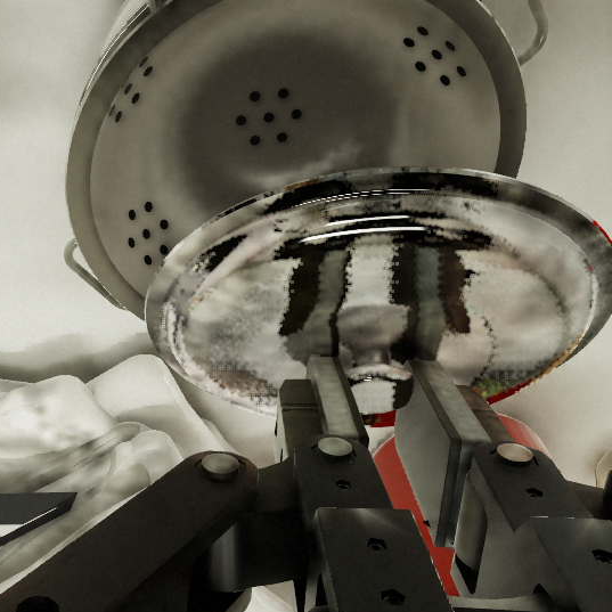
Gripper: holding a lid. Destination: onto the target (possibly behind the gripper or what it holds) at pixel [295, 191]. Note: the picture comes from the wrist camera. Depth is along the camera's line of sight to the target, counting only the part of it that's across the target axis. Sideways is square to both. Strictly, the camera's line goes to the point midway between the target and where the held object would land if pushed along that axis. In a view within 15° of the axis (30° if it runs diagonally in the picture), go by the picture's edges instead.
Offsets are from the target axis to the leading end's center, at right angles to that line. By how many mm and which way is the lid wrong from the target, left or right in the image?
4.5 mm right
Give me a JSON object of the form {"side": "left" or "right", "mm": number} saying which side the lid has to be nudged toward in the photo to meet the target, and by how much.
{"side": "left", "mm": 4.5}
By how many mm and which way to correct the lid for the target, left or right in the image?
4.5 mm left
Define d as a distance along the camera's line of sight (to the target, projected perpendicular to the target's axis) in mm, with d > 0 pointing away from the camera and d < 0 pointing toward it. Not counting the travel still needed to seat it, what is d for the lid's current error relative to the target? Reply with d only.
23.5
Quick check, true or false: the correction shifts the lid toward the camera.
True
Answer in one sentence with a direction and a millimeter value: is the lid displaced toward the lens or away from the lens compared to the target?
It is displaced 23.5 mm away from the lens.
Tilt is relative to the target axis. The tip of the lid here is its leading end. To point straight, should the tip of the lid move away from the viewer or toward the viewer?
away
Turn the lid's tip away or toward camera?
away
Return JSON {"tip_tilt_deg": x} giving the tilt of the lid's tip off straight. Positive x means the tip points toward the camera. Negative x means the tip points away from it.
{"tip_tilt_deg": 11}
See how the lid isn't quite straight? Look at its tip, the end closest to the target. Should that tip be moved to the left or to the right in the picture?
Left
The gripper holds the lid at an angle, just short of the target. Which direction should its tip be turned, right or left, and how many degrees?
Left, 13 degrees
